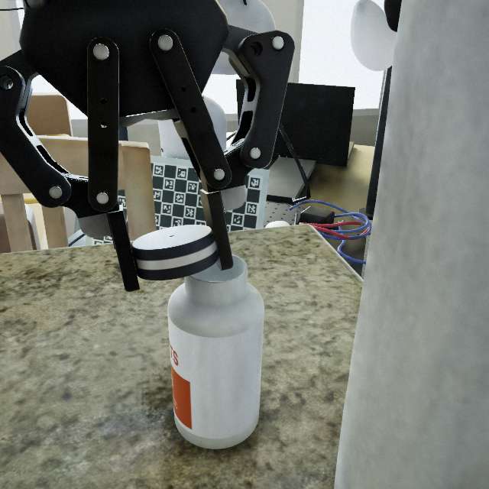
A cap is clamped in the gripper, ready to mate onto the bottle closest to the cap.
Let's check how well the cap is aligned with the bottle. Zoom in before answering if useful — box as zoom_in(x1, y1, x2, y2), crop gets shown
zoom_in(80, 140, 320, 380)
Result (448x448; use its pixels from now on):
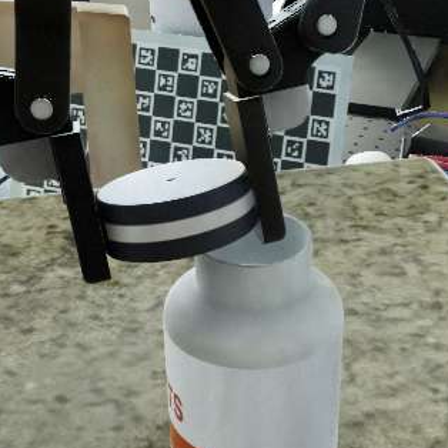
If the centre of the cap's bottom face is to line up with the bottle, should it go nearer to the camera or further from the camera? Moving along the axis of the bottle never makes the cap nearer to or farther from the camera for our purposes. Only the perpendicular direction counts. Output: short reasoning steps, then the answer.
Lower end at (182, 233), bottle at (253, 236)
Gap along the axis ≈ 5.5 mm
Pushed straight on, it lands at (182, 251)
Its miss has a component of 13.0 px nearer to the camera
Scale that way ≈ 1.91 px/mm
Offset = 13.0 / 1.91 = 6.8 mm
So: Further
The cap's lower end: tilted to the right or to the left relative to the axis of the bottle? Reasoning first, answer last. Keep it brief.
Lower end at (182, 233)
10 mm back along its center line: (174, 196)
If it were straight, that would be at (180, 198)
The difference has a component of 6.2 px to the left
At about 4.0 px/mm, that's 6.2 / 4.0 = 1.6 mm
Its top leans asin(1.6 / 10) = 9° that way, so its lower end points to the right
So: Right
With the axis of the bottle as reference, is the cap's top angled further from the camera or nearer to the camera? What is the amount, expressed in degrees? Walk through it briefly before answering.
If it were straight, the cap would be seen about 61° from end-on
It's seen about 72° from end-on
Its top leans 72 - 61 = 11° further from the camera, so its lower end points nearer to the camera
So: 11° further
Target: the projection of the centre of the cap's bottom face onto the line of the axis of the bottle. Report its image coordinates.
(253, 218)
